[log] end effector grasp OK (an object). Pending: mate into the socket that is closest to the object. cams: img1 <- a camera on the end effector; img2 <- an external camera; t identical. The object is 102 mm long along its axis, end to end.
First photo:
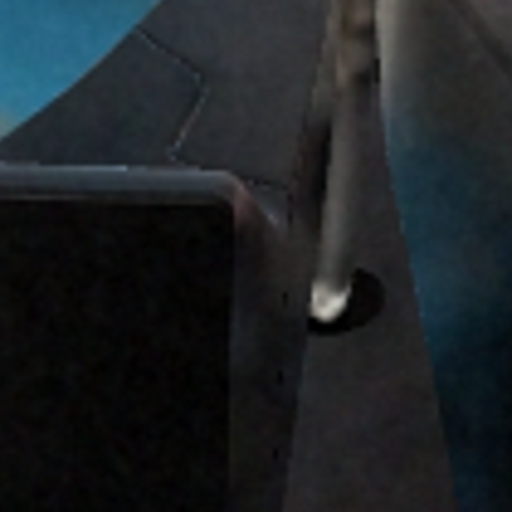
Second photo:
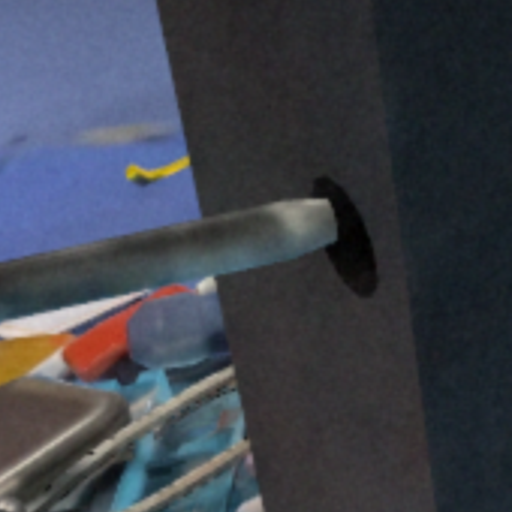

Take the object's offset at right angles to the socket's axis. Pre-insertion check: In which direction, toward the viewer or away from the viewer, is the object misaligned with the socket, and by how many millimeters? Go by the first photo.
Toward the viewer, 2 mm
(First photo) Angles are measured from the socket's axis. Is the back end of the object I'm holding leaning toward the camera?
Yes.
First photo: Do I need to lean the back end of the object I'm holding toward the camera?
No.
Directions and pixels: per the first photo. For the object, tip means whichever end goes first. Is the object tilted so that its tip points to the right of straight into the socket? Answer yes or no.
no
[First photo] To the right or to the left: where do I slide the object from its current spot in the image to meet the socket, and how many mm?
To the right, 1 mm
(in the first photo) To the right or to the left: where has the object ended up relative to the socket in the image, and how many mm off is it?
To the left, 1 mm
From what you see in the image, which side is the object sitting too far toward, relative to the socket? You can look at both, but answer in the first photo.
The left
